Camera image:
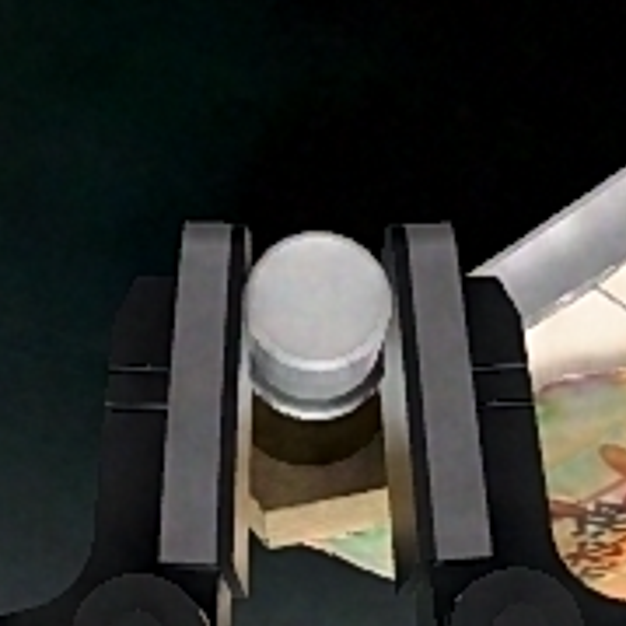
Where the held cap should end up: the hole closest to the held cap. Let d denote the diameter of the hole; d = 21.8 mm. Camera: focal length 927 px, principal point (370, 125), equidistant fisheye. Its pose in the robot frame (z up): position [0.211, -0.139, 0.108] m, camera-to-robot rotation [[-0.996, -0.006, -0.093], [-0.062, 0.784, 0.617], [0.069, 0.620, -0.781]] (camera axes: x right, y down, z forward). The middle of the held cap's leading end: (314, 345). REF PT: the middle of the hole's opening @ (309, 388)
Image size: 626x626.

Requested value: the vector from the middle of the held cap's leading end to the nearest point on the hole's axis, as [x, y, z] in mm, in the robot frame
[0.3, 0.1, 0.3]

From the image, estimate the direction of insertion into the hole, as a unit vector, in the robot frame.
[0.00, 0.96, -0.27]

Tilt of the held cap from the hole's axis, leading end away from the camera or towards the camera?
Away

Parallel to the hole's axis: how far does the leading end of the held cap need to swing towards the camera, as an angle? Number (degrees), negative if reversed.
+8

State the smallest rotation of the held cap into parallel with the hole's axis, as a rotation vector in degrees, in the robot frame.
[8, 0, 0]

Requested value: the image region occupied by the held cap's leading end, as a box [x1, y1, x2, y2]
[238, 275, 390, 419]

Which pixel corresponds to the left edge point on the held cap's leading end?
(238, 340)

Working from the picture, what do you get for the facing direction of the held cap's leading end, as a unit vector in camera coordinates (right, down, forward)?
[-0.08, 0.48, 0.87]

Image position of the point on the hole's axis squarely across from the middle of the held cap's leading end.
(311, 348)

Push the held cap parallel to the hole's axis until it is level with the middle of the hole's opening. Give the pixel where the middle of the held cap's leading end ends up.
(311, 386)

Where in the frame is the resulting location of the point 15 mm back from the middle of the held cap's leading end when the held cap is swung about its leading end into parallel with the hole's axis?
(317, 292)
